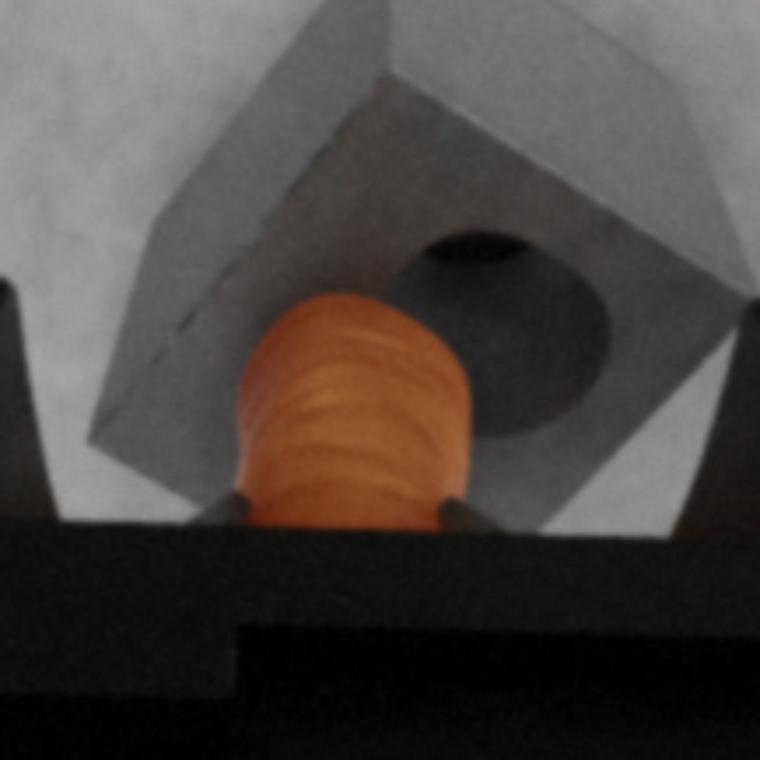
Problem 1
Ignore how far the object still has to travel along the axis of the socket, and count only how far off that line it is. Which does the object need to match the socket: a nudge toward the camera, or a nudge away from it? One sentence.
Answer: It needs a nudge toward the camera.

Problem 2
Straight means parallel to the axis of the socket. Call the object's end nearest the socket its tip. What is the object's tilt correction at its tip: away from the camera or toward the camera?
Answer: The tip needs 5° toward the camera.

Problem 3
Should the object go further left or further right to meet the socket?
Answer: right

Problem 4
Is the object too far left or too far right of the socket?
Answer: left

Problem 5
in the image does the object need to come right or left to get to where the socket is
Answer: right
